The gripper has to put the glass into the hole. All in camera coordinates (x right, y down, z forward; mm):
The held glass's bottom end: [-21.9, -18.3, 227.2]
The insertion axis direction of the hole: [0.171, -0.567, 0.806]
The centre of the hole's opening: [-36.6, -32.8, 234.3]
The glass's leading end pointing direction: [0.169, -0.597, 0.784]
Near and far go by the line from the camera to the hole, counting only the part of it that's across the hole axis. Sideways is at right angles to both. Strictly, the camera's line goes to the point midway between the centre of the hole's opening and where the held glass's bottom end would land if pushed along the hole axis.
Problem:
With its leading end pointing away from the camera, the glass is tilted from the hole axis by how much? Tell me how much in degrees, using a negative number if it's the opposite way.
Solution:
-2

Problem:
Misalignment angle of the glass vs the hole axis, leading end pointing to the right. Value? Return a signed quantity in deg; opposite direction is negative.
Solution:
-1

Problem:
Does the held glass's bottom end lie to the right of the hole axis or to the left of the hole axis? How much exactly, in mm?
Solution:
19 mm right
